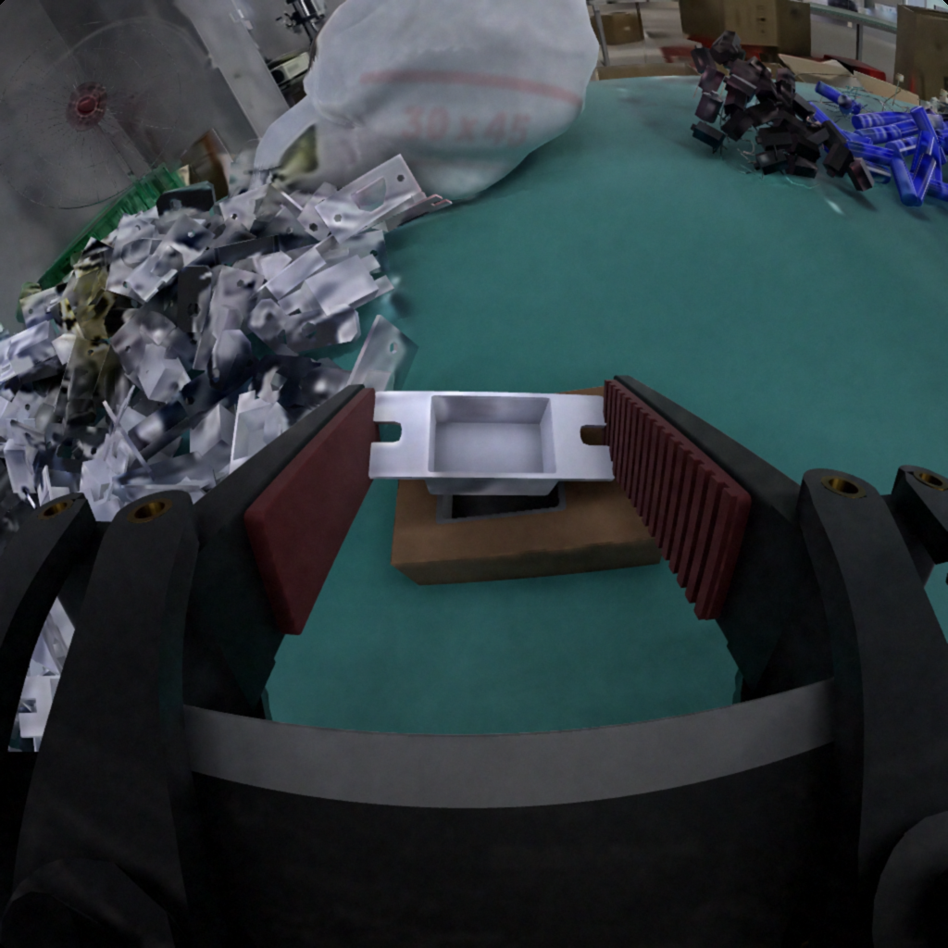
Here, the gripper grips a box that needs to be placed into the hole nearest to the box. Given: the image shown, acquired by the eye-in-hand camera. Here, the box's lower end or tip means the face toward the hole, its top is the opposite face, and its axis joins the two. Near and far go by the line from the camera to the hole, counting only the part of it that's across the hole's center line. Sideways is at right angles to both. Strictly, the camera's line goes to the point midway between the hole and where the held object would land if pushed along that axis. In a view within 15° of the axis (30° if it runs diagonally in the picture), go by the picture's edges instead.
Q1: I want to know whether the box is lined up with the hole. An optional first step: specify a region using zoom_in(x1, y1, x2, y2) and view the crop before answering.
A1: zoom_in(390, 340, 590, 540)
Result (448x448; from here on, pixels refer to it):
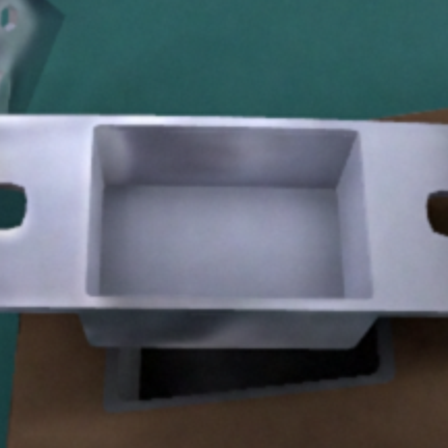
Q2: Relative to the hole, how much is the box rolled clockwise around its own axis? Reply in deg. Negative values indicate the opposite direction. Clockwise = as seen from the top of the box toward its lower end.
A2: 0
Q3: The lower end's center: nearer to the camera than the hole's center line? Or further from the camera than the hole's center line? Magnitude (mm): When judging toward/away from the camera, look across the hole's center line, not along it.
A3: 0 mm
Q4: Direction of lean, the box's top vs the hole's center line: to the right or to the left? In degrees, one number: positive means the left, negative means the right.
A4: -14
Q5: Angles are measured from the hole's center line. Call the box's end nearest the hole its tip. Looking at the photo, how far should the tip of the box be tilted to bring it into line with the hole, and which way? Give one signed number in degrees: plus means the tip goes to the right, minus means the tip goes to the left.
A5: 14°
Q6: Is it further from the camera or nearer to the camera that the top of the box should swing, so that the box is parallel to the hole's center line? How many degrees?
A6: 13° further
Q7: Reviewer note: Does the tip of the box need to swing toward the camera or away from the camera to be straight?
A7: The tip needs to swing 13° toward the camera.
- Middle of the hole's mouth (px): (243, 304)
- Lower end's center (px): (221, 263)
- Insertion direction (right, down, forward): [0.28, 0.49, 0.83]
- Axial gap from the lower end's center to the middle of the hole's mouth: 11 mm
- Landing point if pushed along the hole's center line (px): (242, 307)
